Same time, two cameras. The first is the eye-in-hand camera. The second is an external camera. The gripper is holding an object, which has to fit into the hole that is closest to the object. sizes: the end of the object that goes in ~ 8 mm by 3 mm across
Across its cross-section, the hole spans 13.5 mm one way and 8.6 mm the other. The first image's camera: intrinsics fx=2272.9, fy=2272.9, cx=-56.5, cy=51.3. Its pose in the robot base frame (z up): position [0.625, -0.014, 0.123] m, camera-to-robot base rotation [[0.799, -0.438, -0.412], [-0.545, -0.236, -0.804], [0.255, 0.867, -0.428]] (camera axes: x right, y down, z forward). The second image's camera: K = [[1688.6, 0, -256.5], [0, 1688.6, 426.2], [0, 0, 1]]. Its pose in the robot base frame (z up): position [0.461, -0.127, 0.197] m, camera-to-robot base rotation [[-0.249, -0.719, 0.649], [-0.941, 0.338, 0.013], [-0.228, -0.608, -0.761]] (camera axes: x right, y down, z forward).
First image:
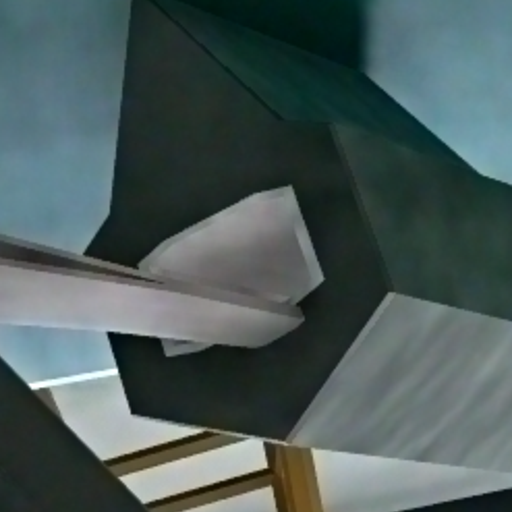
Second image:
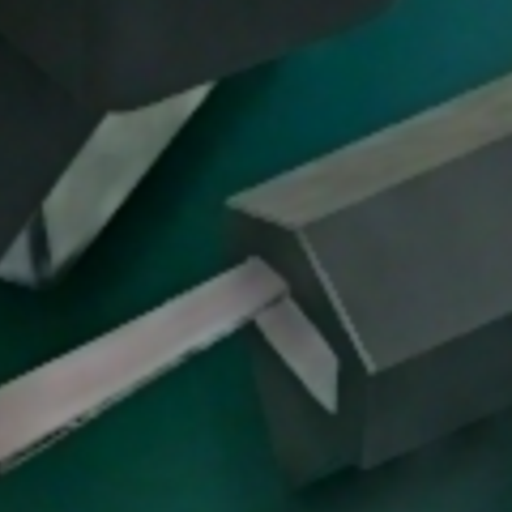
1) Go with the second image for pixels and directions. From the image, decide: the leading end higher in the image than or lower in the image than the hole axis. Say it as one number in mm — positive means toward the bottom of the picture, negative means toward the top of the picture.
-5.8

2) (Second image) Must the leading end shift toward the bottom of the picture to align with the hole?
Yes

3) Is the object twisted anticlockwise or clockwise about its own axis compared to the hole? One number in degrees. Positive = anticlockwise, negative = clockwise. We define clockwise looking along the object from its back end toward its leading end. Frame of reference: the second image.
2

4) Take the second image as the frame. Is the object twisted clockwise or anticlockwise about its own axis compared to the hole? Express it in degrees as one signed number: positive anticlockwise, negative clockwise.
2
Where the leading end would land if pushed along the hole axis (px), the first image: [279, 327]
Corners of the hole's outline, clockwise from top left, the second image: [254, 260], [332, 352], [328, 409], [253, 317]

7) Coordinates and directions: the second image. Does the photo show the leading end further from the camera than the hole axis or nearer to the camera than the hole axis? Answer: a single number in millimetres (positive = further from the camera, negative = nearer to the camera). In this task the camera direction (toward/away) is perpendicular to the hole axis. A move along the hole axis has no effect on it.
-3.2
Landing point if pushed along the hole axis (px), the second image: [276, 274]
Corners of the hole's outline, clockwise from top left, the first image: [146, 258], [280, 188], [314, 286], [176, 353]
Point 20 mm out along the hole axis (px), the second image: [104, 417]
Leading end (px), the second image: [273, 275]
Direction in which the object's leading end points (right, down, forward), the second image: [0.87, -0.48, 0.08]
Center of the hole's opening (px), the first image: [228, 272]
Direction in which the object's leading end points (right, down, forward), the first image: [0.69, 0.18, 0.70]

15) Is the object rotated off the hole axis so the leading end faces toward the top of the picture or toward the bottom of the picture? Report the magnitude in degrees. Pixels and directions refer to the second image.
5° up

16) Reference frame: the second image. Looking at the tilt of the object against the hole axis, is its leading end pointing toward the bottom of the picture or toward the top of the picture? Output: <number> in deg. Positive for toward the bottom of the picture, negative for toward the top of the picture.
-5
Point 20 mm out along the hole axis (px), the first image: [86, 239]
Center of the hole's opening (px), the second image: [291, 334]

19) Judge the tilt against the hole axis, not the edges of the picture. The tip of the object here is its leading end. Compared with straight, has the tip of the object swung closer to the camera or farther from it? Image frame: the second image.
farther
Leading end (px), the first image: [277, 327]
